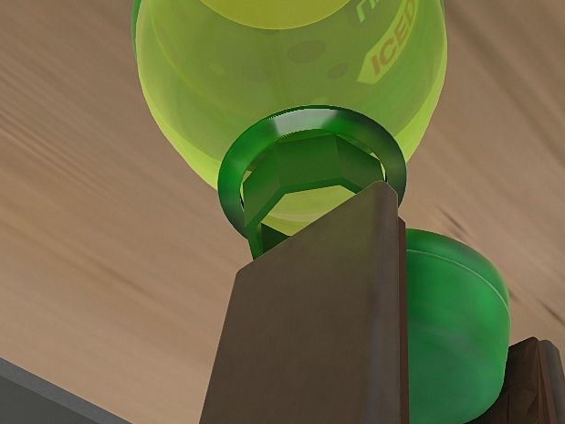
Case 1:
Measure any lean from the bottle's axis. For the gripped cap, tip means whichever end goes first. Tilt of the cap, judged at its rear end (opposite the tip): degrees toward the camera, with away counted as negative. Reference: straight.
-5°
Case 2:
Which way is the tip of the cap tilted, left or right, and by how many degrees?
Right, 19 degrees
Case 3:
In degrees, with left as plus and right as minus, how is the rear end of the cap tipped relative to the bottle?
+19°
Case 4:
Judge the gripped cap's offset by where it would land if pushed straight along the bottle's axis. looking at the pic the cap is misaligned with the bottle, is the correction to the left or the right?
to the left
